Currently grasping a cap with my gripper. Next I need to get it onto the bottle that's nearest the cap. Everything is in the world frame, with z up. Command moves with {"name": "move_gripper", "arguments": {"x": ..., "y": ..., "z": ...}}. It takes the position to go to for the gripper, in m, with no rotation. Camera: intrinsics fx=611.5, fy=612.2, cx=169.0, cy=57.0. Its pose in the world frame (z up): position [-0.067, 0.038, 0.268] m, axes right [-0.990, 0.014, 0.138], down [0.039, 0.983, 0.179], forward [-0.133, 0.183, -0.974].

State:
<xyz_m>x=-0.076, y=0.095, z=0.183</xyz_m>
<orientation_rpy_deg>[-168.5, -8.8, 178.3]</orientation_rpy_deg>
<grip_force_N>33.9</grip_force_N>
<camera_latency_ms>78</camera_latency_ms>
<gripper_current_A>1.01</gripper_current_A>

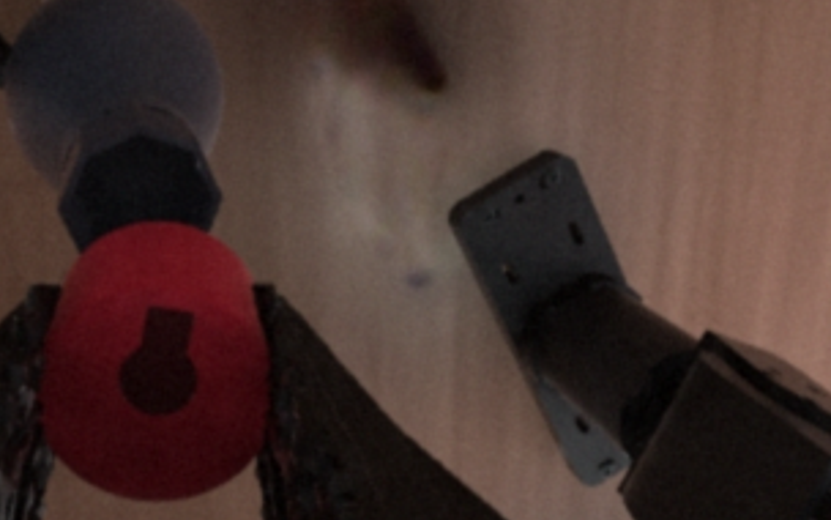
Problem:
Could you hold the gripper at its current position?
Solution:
{"name": "move_gripper", "arguments": {"x": -0.076, "y": 0.095, "z": 0.183}}
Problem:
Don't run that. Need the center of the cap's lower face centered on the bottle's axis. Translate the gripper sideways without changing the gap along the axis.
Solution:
{"name": "move_gripper", "arguments": {"x": -0.074, "y": 0.079, "z": 0.183}}
